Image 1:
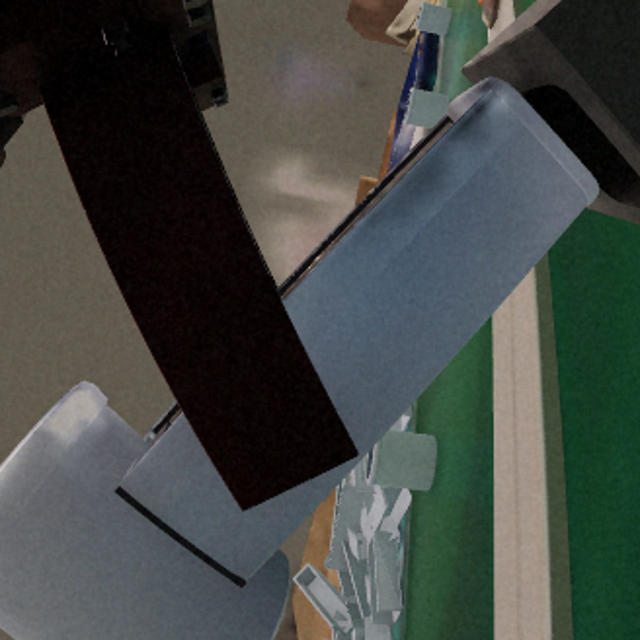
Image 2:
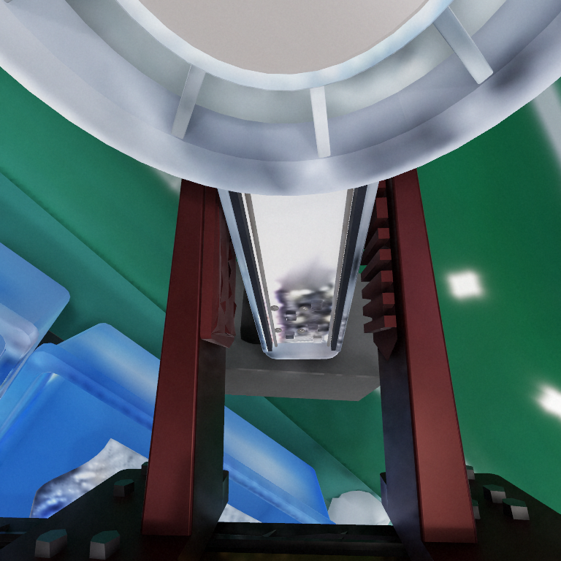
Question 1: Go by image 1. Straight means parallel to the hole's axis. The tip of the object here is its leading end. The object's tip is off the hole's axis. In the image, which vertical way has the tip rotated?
Up
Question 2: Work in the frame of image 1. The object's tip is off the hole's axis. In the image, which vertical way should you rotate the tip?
Down
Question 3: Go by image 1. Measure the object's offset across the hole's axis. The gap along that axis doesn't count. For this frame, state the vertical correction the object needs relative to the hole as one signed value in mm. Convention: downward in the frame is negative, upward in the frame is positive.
-10.1 mm
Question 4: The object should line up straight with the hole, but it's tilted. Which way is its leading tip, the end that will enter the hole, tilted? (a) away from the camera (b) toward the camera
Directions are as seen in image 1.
a
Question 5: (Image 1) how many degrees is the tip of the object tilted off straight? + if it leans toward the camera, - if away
-12°
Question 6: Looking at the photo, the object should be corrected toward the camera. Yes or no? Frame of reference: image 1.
Yes
